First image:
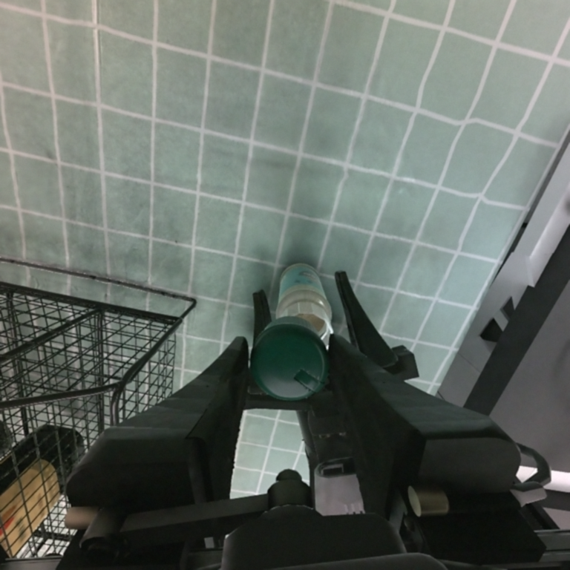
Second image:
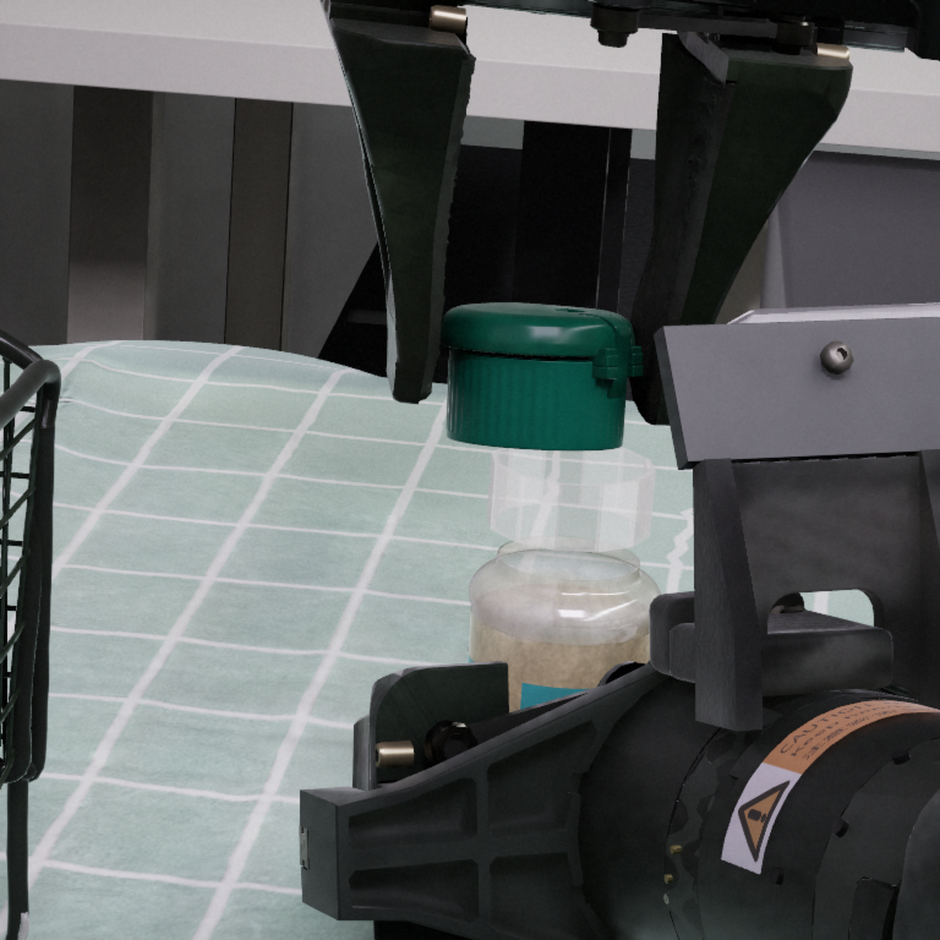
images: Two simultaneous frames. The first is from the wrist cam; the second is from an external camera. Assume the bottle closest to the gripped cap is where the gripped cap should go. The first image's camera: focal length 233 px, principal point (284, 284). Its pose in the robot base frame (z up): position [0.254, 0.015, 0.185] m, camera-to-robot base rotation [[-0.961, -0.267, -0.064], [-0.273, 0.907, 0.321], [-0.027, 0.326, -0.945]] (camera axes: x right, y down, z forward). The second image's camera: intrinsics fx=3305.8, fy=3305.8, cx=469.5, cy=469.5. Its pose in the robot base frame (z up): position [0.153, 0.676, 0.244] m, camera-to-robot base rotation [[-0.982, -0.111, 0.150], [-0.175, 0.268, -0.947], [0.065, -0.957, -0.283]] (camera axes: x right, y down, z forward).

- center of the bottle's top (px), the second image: (573, 461)
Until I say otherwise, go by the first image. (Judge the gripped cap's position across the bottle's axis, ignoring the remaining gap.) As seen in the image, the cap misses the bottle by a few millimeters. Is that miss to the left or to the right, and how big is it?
To the left, 8.2 mm
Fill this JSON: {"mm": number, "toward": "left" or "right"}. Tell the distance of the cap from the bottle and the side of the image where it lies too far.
{"mm": 8.2, "toward": "left"}
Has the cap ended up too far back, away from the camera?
Yes
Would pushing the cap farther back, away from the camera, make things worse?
Yes
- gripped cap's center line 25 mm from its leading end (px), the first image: (290, 368)
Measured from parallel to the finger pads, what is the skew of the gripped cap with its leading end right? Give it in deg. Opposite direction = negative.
3
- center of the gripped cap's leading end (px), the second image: (534, 441)
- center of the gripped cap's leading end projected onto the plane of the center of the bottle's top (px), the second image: (532, 464)
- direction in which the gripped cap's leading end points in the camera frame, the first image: [0.03, -0.15, 0.99]
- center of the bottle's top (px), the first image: (304, 336)
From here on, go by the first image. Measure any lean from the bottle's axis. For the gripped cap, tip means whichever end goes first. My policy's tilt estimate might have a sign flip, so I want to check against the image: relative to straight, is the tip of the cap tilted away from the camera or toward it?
The tip is tilted away from the camera.
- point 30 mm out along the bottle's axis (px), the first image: (308, 373)
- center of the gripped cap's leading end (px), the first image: (290, 345)
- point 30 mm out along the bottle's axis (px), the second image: (584, 307)
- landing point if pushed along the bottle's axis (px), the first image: (290, 340)
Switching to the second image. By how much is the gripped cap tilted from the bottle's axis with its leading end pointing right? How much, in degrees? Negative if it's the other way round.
1
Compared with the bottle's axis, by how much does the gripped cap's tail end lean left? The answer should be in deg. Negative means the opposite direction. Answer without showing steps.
1
